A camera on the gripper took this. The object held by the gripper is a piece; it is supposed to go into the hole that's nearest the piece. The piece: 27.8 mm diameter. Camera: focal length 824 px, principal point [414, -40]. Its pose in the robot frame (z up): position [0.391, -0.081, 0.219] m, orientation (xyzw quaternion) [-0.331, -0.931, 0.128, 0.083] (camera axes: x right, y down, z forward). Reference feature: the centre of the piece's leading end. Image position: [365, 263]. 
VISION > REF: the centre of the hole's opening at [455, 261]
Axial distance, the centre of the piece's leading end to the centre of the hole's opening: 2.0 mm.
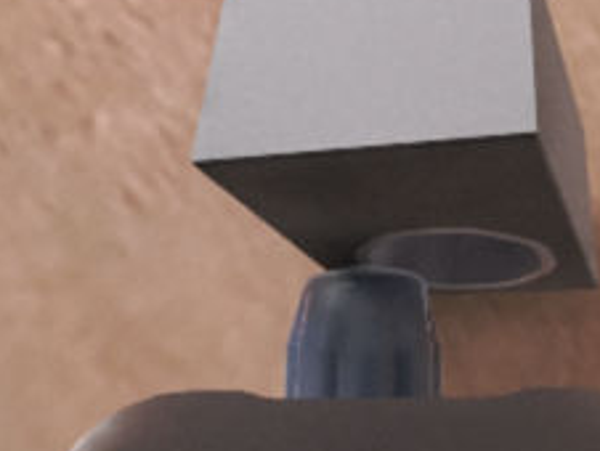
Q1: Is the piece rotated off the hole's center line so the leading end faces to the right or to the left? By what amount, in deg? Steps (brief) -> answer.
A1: Leading end at [365, 263]
10 mm back along its center line: [364, 321]
If it were straight, that would be at [361, 320]
The difference has a component of 2.4 px to the right
At about 5.45 px/mm, that's 2.4 / 5.45 = 0.4 mm
Its back end leans asin(0.4 / 10) = 2° that way, so its leading end points to the left
Final answer: 2 deg left
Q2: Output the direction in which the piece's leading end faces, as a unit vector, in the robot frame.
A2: [-0.64, -0.77, -0.06]
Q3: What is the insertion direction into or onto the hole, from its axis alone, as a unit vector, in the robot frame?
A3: [-0.65, -0.69, -0.33]
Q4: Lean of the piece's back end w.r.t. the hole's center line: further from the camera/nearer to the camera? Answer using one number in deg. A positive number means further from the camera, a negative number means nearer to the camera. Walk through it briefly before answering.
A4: If it were straight, the piece would be seen about 74° from end-on
It's seen about 90° from end-on
Its back end leans 90 - 74 = 16° further from the camera, so its leading end points nearer to the camera
Final answer: 16
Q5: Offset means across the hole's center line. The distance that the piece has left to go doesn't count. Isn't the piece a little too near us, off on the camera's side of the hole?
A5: Yes
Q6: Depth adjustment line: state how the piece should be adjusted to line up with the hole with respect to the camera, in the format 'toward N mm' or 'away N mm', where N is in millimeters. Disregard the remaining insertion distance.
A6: away 2.7 mm
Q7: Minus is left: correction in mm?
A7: 17.2 mm
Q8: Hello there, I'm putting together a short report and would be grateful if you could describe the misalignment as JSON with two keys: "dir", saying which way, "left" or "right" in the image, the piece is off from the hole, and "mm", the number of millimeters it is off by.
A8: {"dir": "left", "mm": 17.2}
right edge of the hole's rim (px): [542, 264]
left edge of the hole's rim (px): [368, 257]
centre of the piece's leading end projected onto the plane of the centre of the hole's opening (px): [366, 253]
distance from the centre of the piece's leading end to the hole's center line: 17.4 mm
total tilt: 16 deg
